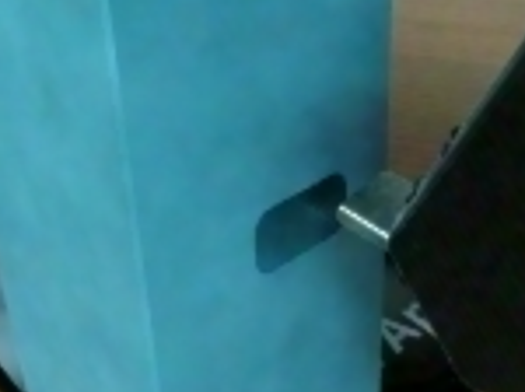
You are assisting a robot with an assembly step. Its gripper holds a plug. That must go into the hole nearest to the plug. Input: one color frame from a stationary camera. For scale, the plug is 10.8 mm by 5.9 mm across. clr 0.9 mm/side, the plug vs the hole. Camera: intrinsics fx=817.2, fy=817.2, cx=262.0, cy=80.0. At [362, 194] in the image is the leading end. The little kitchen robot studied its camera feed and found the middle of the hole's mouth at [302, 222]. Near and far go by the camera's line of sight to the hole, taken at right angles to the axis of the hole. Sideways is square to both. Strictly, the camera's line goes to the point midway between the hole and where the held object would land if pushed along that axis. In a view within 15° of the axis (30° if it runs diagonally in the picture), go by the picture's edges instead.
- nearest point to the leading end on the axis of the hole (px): [345, 249]
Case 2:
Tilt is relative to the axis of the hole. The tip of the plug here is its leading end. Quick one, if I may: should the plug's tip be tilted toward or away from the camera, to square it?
Away
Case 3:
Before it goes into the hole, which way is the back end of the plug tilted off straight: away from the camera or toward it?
The back end is tilted 9° away from the camera.
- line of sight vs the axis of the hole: 53 degrees
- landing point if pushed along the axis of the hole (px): [318, 169]
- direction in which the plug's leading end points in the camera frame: [-0.73, -0.38, 0.56]
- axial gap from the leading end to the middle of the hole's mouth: 5.9 mm
